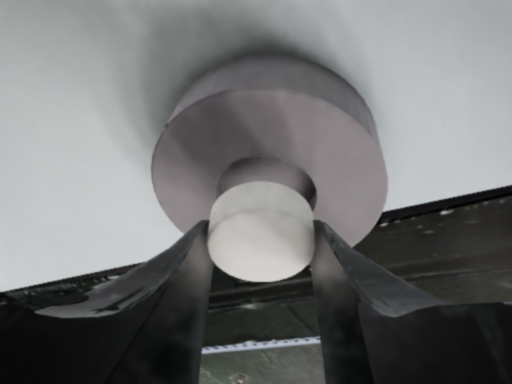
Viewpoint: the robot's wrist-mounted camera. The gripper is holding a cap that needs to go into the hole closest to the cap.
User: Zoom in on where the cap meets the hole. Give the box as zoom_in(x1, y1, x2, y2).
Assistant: zoom_in(150, 120, 370, 340)
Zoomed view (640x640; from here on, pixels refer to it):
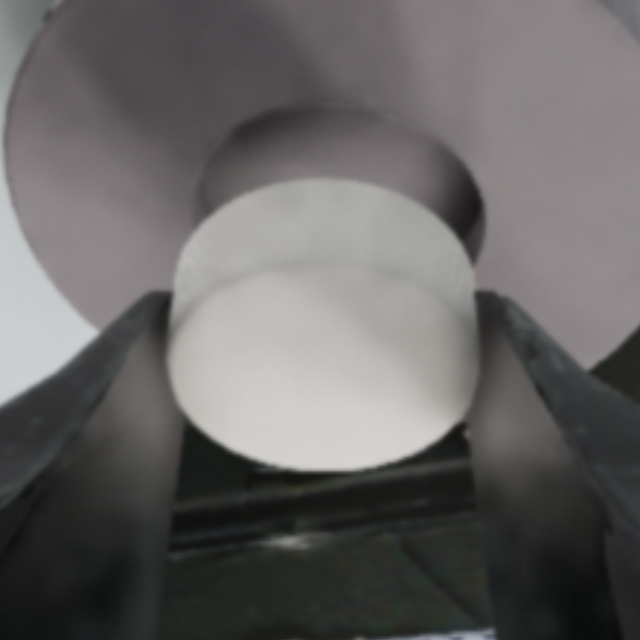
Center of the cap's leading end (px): (324, 295)
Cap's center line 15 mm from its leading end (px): (322, 373)
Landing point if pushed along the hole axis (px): (337, 212)
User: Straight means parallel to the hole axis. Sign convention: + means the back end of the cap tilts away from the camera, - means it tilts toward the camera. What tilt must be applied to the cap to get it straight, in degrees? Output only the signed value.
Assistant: +2.4
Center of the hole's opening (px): (335, 223)
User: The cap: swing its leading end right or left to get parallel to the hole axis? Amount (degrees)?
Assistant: Right, 5.1 degrees
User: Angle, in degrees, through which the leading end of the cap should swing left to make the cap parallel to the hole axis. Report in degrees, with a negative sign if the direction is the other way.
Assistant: -5.1
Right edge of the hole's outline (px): (482, 245)
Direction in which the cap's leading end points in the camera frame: [0.03, -0.64, 0.77]
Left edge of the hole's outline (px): (190, 201)
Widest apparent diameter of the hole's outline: 297 px
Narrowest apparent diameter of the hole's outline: 218 px
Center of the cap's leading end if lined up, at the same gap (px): (323, 305)
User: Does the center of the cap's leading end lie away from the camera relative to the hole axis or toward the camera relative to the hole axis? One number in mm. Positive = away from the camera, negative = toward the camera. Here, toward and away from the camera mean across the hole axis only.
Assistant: -2.2
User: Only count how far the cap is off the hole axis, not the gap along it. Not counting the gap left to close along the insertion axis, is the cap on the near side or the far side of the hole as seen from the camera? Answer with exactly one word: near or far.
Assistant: near
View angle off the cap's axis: 44.2 degrees
